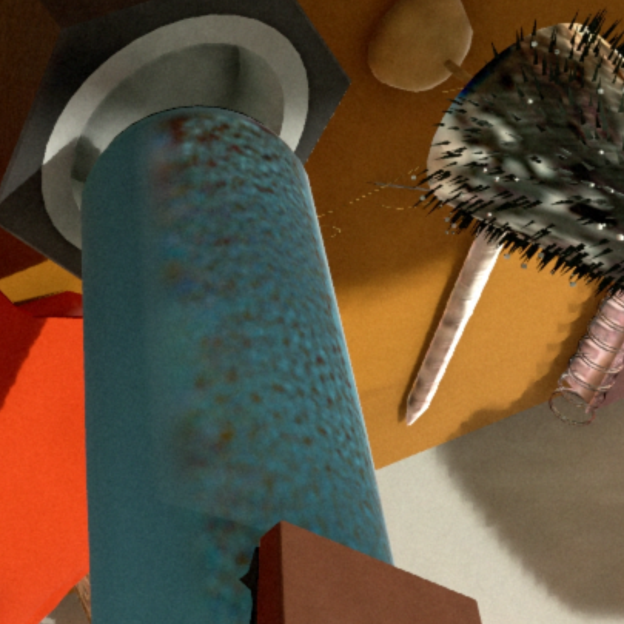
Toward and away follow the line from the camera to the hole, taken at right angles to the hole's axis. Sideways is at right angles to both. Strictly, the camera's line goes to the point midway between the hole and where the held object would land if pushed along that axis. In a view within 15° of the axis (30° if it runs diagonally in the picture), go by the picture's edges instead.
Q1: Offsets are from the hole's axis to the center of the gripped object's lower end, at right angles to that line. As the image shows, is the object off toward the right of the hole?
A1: No

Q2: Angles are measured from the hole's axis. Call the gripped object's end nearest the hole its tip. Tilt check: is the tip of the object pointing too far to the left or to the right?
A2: right

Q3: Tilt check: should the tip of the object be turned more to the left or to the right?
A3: left
